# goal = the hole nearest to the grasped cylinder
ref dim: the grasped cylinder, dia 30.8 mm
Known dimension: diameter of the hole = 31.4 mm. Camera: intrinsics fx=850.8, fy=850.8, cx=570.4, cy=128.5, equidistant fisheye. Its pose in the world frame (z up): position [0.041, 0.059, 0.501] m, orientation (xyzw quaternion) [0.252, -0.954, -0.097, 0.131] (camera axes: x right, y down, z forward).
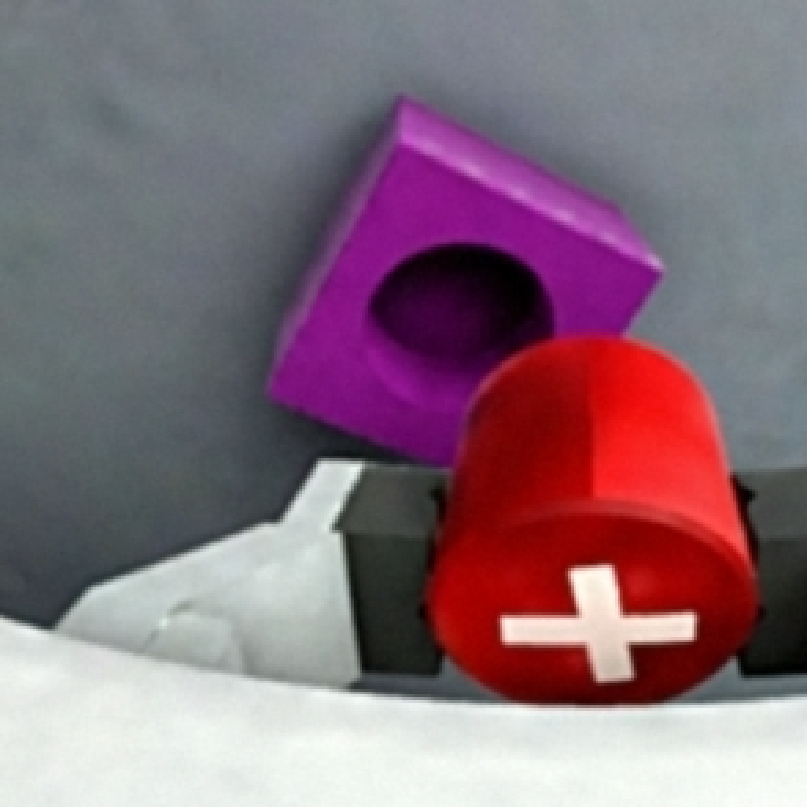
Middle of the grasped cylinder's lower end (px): [589, 441]
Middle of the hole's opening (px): [460, 332]
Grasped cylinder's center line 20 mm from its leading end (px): [591, 551]
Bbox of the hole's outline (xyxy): [363, 243, 555, 411]
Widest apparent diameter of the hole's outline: 192 px
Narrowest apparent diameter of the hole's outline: 168 px
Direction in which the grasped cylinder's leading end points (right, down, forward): [0.01, -0.25, 0.97]
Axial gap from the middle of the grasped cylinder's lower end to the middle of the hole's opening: 3.9 cm

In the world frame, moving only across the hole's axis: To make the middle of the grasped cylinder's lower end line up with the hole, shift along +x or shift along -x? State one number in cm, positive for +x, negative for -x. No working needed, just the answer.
0.9

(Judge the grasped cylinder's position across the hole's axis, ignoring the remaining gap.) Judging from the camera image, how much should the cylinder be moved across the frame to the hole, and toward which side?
13 mm toward the left

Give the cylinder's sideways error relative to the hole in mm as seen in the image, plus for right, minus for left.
+13 mm

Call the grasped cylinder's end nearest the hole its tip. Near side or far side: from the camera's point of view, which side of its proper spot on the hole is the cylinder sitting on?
Near side

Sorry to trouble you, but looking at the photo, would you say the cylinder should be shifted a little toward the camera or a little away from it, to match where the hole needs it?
away

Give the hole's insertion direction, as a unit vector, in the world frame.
[0.00, 0.00, -1.00]

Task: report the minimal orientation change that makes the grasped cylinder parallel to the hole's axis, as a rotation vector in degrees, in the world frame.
[6, -11, 0]

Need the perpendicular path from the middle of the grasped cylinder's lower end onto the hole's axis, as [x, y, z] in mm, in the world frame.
[8.6, 10.1, 0.0]

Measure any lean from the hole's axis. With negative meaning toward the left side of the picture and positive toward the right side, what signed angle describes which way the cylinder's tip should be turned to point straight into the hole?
-12°

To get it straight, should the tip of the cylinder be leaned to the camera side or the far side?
Lean it 3° to the camera side.

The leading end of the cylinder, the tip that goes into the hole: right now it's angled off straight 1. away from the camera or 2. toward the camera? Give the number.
1
